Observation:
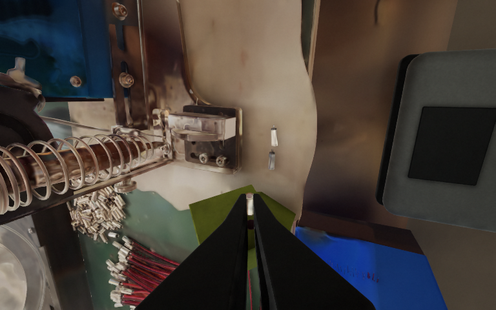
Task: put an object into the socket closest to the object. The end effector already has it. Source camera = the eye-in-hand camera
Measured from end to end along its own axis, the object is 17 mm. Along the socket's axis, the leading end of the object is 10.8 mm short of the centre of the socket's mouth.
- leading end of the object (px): x=250, y=215
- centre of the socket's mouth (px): x=251, y=224
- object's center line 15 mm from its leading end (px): x=249, y=198
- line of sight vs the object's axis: 35°
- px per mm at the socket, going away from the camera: 1.4
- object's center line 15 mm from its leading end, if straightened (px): x=249, y=197
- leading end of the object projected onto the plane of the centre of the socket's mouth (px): x=250, y=227
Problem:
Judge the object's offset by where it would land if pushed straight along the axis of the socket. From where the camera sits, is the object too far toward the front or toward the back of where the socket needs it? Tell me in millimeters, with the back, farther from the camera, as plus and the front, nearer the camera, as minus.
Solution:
-1.8 mm
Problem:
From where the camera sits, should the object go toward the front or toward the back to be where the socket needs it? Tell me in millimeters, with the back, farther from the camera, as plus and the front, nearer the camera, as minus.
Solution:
+1.8 mm
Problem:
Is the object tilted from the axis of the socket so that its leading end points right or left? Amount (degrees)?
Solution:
0°
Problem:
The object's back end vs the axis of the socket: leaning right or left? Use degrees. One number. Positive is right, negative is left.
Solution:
0
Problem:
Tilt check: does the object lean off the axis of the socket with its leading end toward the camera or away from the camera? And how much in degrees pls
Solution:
away, 2°
